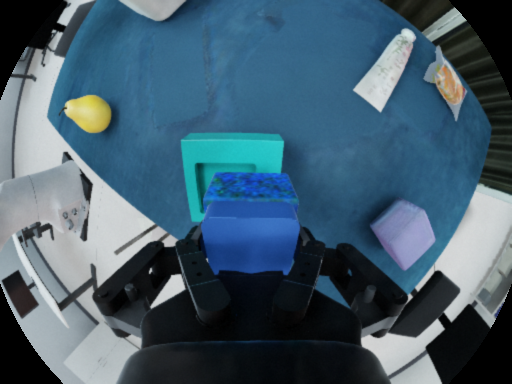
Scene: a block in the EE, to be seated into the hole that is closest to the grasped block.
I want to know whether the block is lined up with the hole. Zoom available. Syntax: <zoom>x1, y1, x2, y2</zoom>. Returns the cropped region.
<zoom>150, 130, 330, 310</zoom>
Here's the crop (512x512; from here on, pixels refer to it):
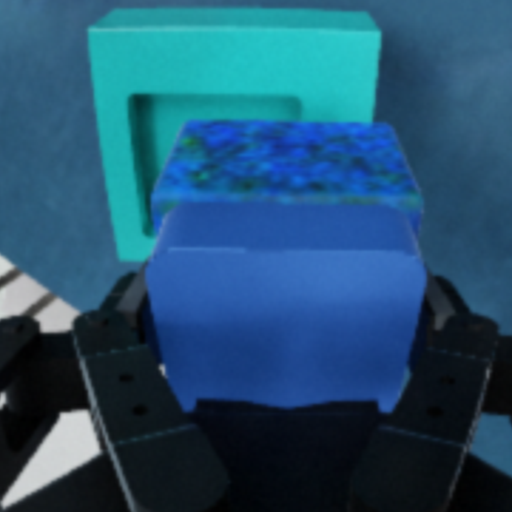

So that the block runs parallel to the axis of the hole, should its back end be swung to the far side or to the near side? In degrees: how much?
far side, 1 degree

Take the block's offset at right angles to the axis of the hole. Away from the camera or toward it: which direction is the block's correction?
Away from the camera.

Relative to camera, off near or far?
Near

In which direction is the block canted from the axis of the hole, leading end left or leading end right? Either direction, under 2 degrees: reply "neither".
neither
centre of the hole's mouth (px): [215, 172]
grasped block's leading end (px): [286, 212]
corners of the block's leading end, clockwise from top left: [180, 119], [395, 123], [373, 288], [195, 285]
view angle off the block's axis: 33 degrees
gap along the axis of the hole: 35.9 mm
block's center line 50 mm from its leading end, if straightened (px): [288, 322]
